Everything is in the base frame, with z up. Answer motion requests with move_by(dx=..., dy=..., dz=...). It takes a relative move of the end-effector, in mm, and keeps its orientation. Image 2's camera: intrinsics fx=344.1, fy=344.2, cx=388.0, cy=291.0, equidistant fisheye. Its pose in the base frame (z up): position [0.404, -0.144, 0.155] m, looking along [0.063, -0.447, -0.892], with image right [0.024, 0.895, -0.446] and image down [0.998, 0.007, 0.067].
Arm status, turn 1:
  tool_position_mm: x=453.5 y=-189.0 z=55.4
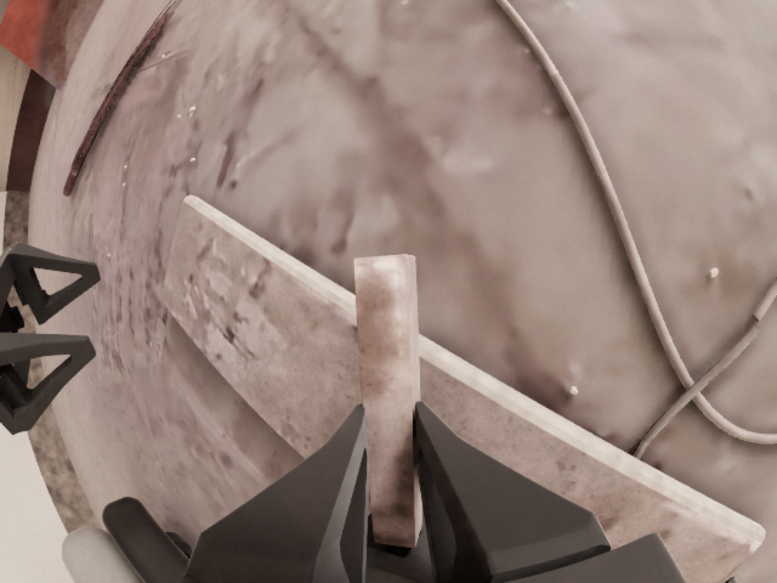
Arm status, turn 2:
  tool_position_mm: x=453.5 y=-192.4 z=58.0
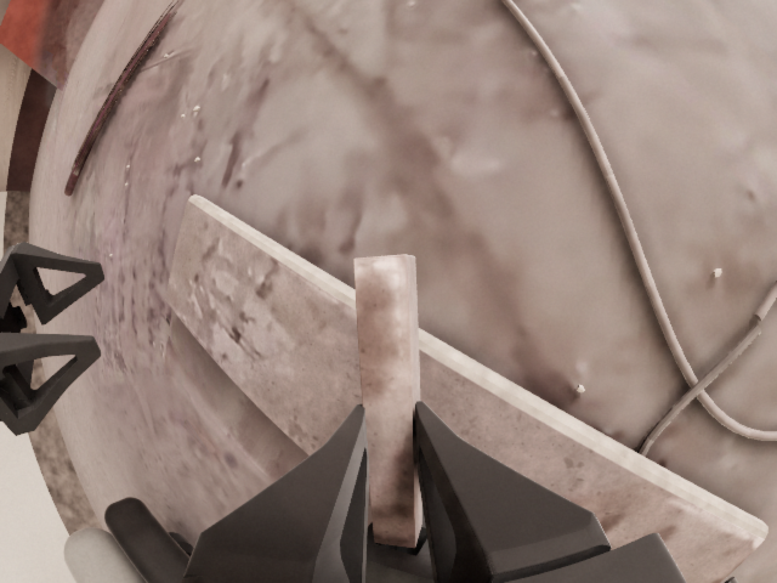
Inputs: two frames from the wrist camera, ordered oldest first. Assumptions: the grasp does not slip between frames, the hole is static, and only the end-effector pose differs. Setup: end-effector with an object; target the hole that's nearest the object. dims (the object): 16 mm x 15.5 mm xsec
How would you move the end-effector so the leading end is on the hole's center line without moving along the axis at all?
move_by(dx=0.0, dy=2.0, dz=-0.8)
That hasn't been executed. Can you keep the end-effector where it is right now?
move_by(dx=0.0, dy=0.0, dz=0.0)
